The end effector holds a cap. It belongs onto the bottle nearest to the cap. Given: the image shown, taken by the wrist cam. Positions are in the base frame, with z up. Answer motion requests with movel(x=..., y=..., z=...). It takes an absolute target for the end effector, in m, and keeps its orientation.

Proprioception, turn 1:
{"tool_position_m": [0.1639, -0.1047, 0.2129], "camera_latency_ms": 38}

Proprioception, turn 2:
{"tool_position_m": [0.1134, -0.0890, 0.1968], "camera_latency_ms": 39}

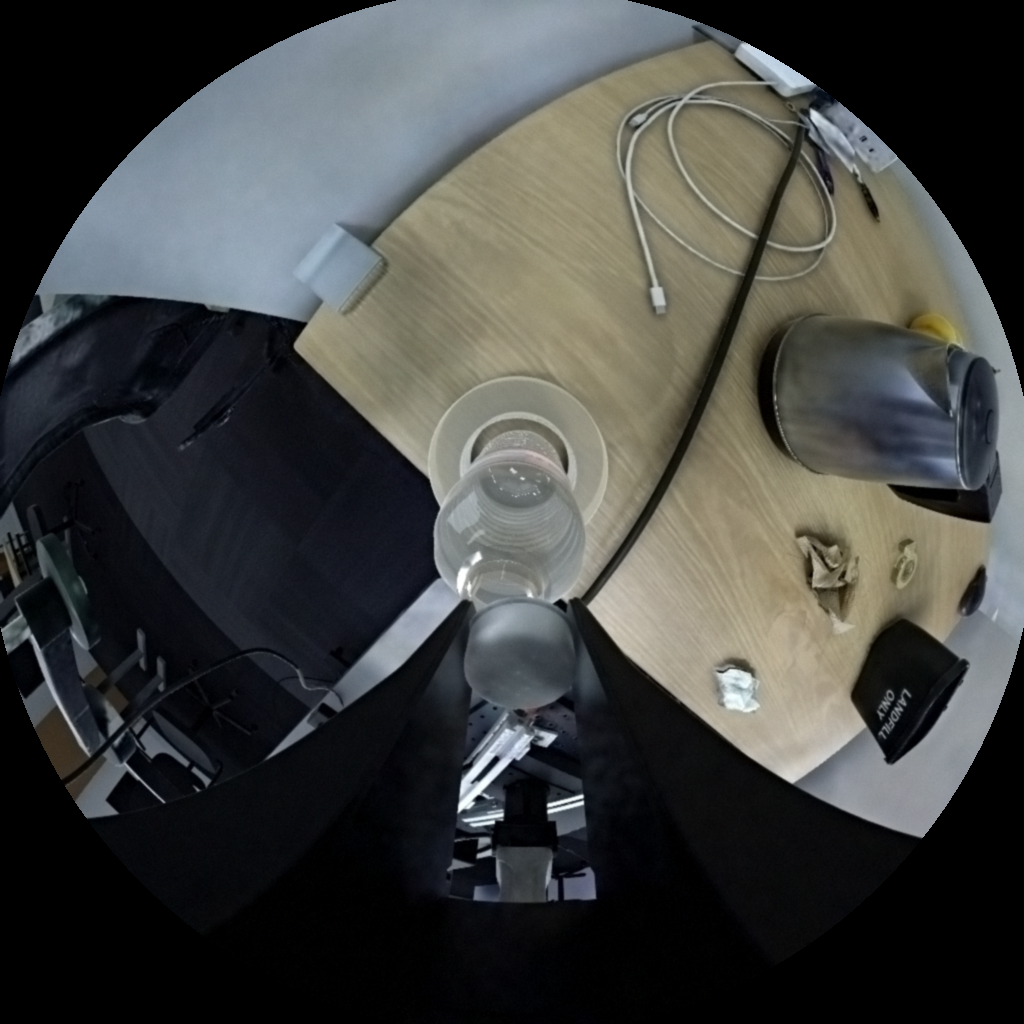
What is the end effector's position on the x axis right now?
0.1134
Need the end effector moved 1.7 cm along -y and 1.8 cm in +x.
movel(x=0.1314, y=-0.1060, z=0.1968)
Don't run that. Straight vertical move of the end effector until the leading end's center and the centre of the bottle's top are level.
movel(x=0.1134, y=-0.0890, z=0.1820)
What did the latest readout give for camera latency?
39 ms
